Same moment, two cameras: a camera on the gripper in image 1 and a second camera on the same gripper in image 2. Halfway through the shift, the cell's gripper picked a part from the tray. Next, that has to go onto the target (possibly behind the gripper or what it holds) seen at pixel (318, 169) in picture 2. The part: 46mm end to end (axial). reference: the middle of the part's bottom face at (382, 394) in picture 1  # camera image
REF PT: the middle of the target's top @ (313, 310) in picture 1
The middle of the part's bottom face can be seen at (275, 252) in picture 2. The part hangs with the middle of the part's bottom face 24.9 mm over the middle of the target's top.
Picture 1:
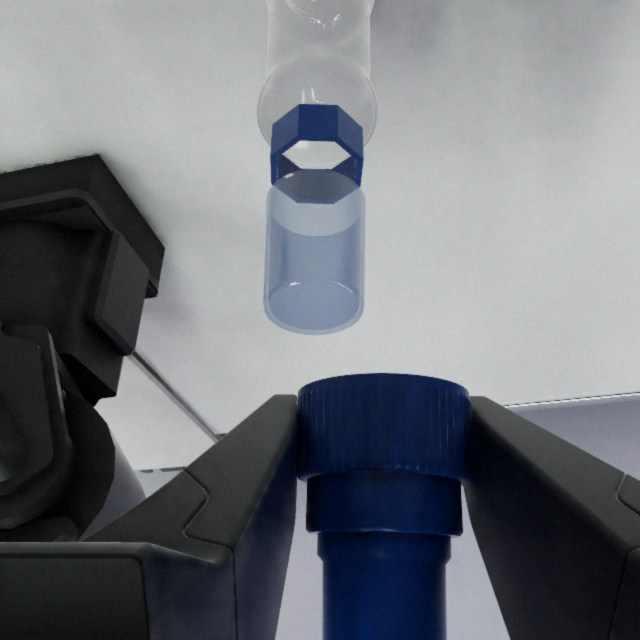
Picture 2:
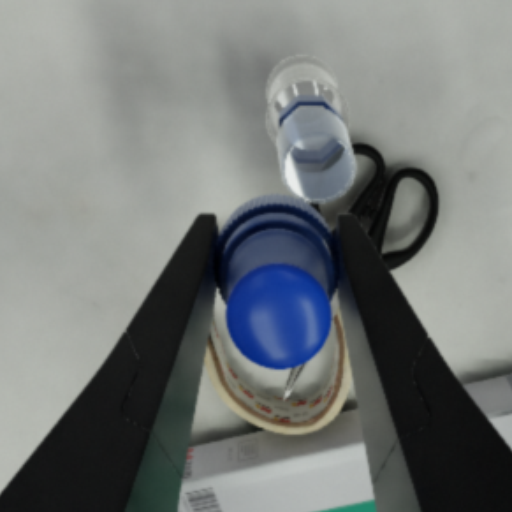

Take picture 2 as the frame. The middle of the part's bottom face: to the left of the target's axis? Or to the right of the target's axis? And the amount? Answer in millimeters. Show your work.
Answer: Leading end at (275, 252), target at (318, 169)
Gap along the axis ≈ 24.9 mm
Pushed straight on, it lands at (275, 212)
Its miss has a component of 46.3 px left
Scale that way ≈ 3.65 px/mm
Offset = 46.3 / 3.65 = 12.7 mm
=> 12.7 mm left

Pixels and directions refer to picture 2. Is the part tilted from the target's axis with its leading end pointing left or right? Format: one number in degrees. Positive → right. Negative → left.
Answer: -2

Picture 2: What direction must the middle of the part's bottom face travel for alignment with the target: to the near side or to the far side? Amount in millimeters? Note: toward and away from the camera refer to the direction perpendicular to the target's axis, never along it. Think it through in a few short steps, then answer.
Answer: Picture 2: leading end at (275, 252), target at (318, 169)
Picture 1: leading end at (382, 394), target at (313, 310)
Let g be the gap along the axis, d the offset away from picture 2's camera, and s the offset to the right in picture 2
s ≈ -12.7 mm
In picture 2 it looks 17.3 mm out along the axis: 0.32 g + 0.94 d + 0.11 s = 17.3
In picture 1 it looks 13.7 mm out along the axis: 0.83 g - 0.56 d + 0.05 s = 13.7
Solving: g = 25.0 mm, d = 11.4 mm
=> 11.4 mm to the near side

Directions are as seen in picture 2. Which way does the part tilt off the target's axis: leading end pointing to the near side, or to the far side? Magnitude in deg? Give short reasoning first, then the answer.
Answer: If it were straight, the part would be seen about 26° from end-on
It's seen about 14° from end-on
Its back end leans 26 - 14 = 12° to the near side, so its leading end points to the far side
=> 12 degrees to the far side
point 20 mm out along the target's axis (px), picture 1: (311, 400)
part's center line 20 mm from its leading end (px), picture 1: (383, 521)
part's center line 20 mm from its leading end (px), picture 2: (276, 275)
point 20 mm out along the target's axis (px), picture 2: (324, 195)
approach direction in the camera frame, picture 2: [0.06, -0.22, 0.97]
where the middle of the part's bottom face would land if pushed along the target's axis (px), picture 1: (377, 273)

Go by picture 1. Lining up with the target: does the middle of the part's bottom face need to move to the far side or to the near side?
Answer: far side

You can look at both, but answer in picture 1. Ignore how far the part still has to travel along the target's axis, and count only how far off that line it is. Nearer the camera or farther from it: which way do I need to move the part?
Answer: Farther from it.
